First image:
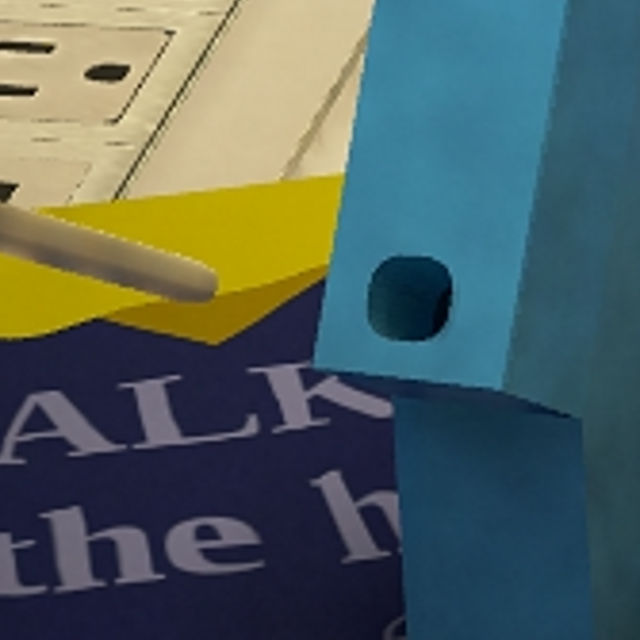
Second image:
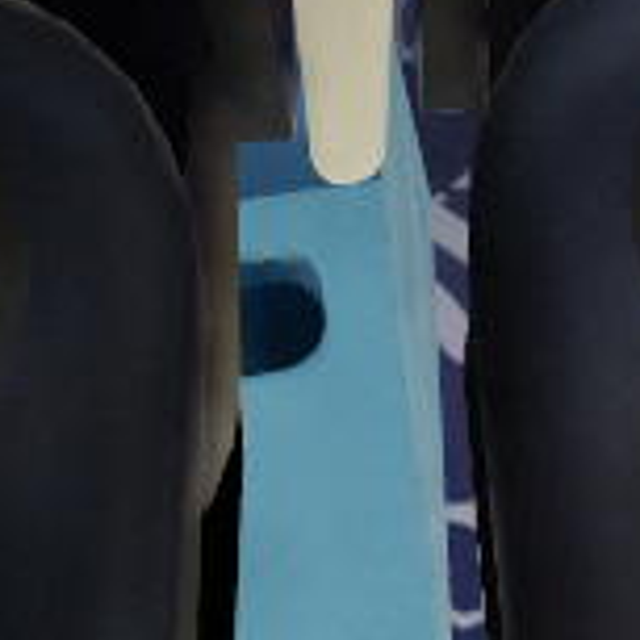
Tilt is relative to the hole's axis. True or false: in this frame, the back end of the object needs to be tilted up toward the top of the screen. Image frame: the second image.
False
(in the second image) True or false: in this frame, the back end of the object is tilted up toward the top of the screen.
True
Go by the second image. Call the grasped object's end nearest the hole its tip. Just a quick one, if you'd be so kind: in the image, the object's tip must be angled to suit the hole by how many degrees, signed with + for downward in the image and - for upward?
-2°
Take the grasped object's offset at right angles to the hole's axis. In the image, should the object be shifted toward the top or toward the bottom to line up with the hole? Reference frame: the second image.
Toward the bottom
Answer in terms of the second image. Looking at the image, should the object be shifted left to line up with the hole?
Yes
